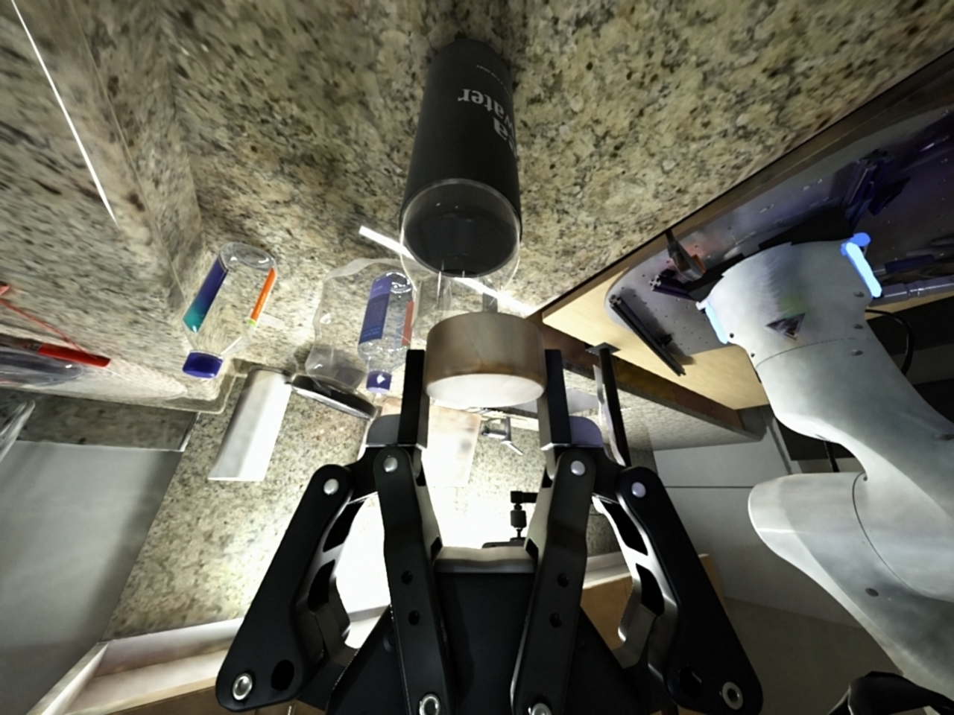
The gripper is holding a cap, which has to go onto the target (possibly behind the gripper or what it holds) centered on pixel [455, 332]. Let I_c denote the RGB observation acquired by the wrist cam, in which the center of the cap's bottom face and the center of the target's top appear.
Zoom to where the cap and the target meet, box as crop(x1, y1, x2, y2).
crop(330, 150, 590, 410)
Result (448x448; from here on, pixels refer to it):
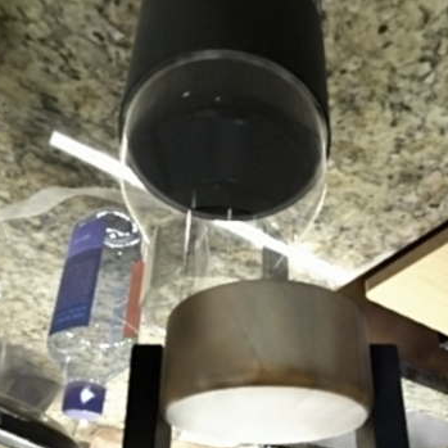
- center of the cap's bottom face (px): (265, 331)
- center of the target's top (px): (216, 315)
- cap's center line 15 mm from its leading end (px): (266, 387)
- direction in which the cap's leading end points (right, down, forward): [0.01, -0.92, 0.40]
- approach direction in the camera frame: [0.02, -0.90, 0.43]
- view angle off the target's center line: 59.9 degrees
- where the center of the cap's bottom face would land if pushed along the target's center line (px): (266, 290)
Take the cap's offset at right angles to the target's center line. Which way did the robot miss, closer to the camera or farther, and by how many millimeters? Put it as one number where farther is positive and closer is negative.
-14.0 mm
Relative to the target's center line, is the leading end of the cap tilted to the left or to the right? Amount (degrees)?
0.7 degrees left
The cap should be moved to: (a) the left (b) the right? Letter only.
a
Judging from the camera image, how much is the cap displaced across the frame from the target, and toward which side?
13.5 mm toward the right
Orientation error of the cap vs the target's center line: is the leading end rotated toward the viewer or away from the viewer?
toward
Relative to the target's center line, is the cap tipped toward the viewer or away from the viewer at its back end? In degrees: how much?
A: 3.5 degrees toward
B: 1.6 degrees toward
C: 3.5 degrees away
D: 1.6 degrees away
D
